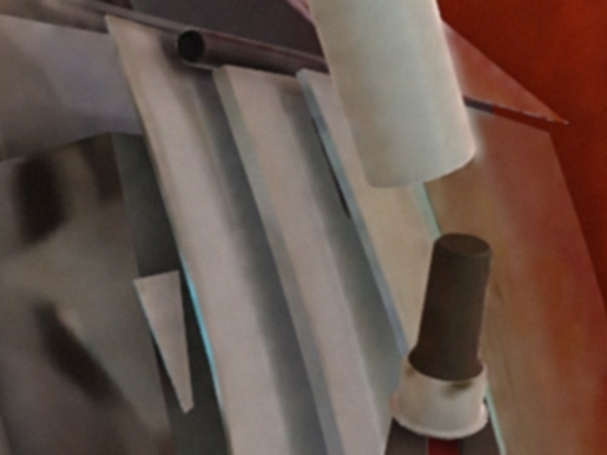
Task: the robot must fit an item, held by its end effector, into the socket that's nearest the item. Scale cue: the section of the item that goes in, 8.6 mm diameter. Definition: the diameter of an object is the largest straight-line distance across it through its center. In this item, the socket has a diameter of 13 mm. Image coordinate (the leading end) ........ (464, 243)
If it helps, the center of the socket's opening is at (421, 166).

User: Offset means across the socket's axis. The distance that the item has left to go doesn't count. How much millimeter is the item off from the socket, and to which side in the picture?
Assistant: 3 mm to the right
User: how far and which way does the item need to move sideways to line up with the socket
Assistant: 3 mm left
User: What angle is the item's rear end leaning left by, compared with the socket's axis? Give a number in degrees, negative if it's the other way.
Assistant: 23
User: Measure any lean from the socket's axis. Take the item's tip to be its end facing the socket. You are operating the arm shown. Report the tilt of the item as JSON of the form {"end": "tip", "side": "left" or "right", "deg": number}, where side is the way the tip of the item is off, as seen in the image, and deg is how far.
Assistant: {"end": "tip", "side": "right", "deg": 23}
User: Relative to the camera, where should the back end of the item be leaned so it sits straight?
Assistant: Toward the camera
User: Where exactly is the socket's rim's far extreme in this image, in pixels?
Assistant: (418, 154)
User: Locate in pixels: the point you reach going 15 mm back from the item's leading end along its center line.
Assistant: (449, 339)
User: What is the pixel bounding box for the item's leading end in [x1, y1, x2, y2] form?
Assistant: [433, 231, 494, 256]
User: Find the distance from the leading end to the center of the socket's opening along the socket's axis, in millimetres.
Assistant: 12
